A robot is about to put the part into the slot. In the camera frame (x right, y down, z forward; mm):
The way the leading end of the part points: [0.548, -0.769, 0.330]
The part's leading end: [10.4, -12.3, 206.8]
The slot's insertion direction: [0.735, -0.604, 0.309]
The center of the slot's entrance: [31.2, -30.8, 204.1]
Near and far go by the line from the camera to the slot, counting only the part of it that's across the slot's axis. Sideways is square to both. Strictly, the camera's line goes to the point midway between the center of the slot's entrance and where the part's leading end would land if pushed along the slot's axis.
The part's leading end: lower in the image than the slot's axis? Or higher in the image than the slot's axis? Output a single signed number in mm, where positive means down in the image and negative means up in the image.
1

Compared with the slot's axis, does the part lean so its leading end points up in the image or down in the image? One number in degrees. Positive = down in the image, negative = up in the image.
-14

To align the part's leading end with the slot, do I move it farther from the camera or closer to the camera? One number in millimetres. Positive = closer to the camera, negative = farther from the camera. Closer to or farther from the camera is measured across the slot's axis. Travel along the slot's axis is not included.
11

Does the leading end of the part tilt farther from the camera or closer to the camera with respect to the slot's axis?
Farther
